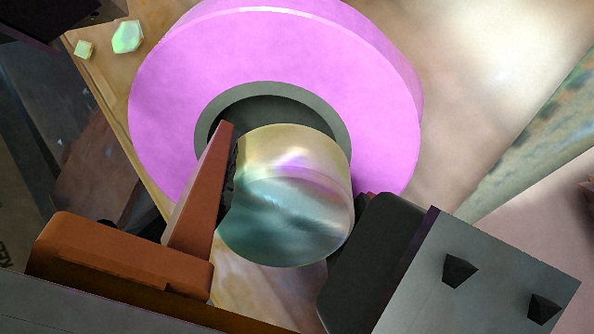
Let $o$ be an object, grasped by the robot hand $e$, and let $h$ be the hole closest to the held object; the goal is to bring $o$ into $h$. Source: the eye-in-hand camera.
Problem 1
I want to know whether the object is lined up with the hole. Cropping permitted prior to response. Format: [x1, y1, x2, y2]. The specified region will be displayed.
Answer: [130, 10, 400, 280]
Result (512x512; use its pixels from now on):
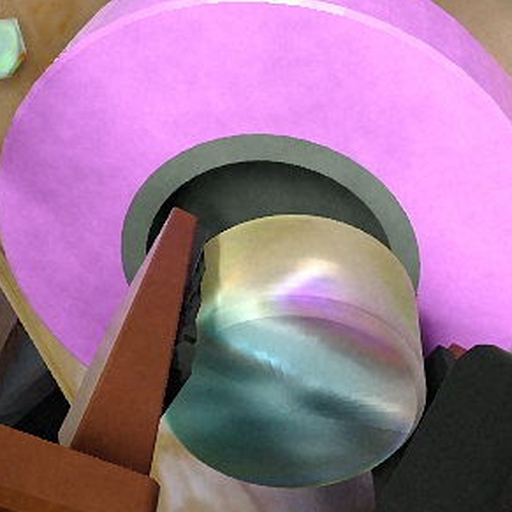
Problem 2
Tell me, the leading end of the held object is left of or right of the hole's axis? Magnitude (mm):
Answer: Right, 6.4 mm
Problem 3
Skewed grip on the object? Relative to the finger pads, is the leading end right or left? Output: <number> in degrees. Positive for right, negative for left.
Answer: 0
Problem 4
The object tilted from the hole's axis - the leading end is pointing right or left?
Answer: Left
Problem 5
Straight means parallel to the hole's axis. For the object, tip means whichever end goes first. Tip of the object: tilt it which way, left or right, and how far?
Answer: 4° to the right
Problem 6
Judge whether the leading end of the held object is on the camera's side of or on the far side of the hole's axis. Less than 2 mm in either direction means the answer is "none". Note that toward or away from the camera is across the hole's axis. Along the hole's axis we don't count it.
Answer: Far side
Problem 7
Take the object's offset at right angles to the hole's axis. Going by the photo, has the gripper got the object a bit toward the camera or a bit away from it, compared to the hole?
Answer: A bit away from the camera, 3.6 mm.
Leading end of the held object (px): (293, 320)
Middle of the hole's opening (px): (268, 273)
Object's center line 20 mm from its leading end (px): (289, 398)
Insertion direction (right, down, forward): [0.08, -0.65, 0.75]
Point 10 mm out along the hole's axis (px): (261, 306)
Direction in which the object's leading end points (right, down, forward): [0.01, -0.65, 0.76]
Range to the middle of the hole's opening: 14.4 cm
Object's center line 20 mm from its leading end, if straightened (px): (281, 399)
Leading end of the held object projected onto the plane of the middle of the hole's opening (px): (298, 292)
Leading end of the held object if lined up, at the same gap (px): (263, 300)
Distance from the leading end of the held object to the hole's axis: 7.3 mm
